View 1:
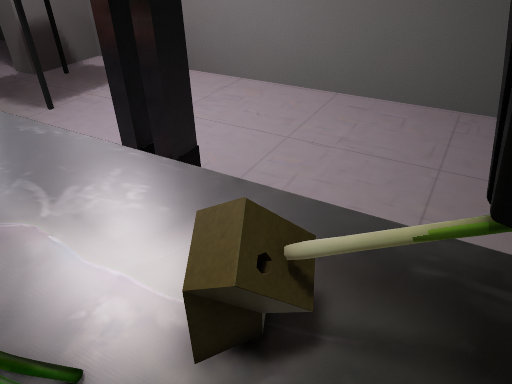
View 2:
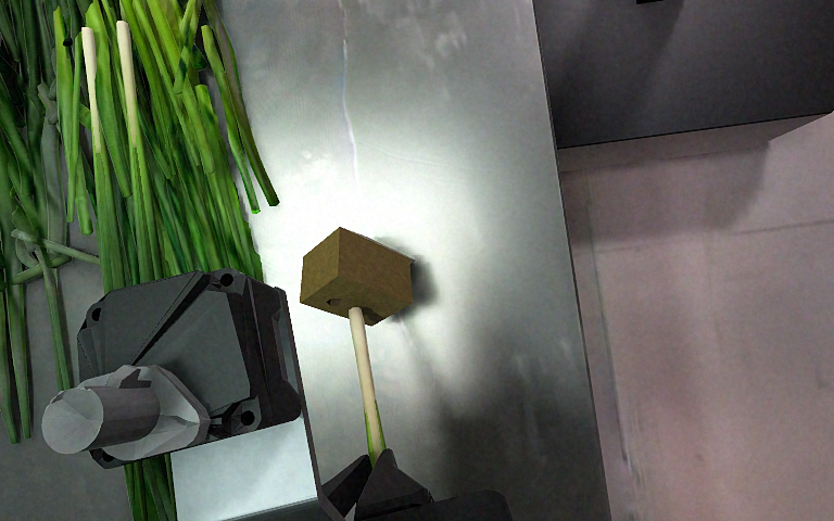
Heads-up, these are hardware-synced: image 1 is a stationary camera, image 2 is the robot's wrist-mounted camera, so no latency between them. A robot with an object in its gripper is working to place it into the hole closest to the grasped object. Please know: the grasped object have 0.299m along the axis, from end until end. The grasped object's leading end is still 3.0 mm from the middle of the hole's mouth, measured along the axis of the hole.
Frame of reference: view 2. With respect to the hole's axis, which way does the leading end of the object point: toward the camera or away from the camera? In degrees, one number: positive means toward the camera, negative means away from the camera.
+3
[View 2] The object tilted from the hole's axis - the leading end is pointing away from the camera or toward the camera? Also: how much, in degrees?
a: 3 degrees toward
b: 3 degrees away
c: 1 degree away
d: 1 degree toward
a
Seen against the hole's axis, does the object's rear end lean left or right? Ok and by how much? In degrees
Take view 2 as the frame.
9 degrees right
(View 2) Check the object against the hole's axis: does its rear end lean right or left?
Right
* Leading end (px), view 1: (284, 252)
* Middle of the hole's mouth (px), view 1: (264, 263)
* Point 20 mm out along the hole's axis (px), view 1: (310, 257)
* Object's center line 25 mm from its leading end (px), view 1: (349, 243)
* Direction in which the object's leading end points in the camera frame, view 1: [-0.84, 0.20, 0.51]
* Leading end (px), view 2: (354, 307)
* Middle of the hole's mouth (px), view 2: (335, 302)
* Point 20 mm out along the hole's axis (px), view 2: (334, 340)
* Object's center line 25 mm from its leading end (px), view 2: (362, 356)
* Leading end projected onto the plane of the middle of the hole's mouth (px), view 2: (354, 302)
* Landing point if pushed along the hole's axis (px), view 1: (278, 253)
